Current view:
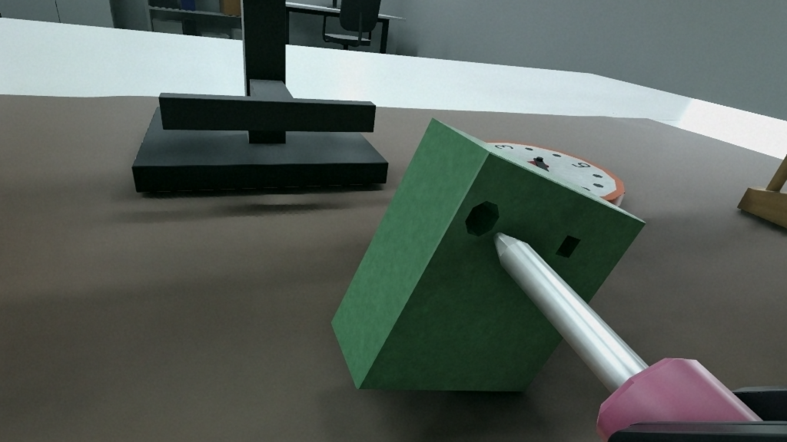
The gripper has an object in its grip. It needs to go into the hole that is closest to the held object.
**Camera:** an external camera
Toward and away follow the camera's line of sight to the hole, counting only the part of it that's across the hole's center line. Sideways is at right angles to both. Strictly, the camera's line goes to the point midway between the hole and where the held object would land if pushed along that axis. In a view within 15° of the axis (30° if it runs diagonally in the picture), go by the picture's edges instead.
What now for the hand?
Tilt the object's rear end 5° toward the top of the picture and 4° toward the viewer, pivoting on its leading end. Move the object 0.8 mm toward the top of the picture and 6.2 mm toward the viewer. Then guide it straight in.
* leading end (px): (497, 235)
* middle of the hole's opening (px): (482, 219)
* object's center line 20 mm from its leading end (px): (551, 294)
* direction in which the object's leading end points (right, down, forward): [-0.37, -0.57, 0.73]
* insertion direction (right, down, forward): [-0.38, -0.47, 0.80]
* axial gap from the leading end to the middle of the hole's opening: 1.2 mm
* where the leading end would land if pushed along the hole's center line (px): (494, 233)
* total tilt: 7°
